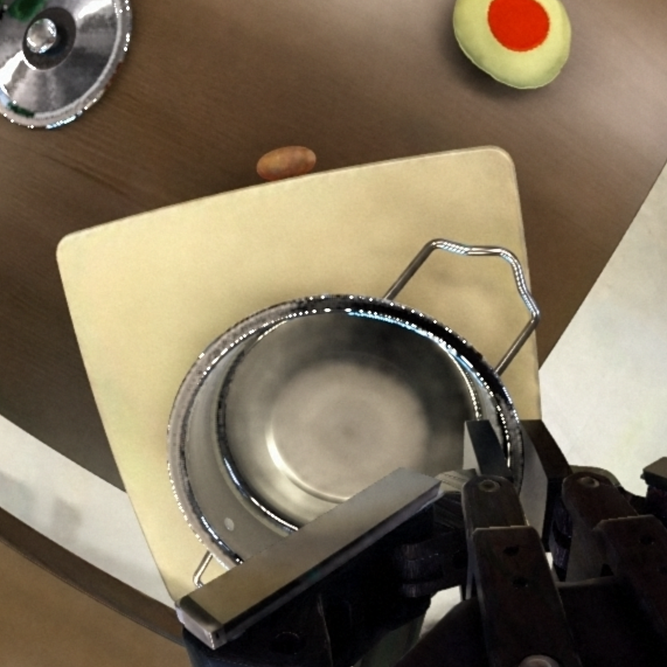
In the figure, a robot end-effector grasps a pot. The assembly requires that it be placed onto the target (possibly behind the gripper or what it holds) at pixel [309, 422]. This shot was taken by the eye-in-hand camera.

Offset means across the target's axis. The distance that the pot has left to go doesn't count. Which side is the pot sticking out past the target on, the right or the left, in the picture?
right
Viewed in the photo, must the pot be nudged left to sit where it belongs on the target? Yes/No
Yes
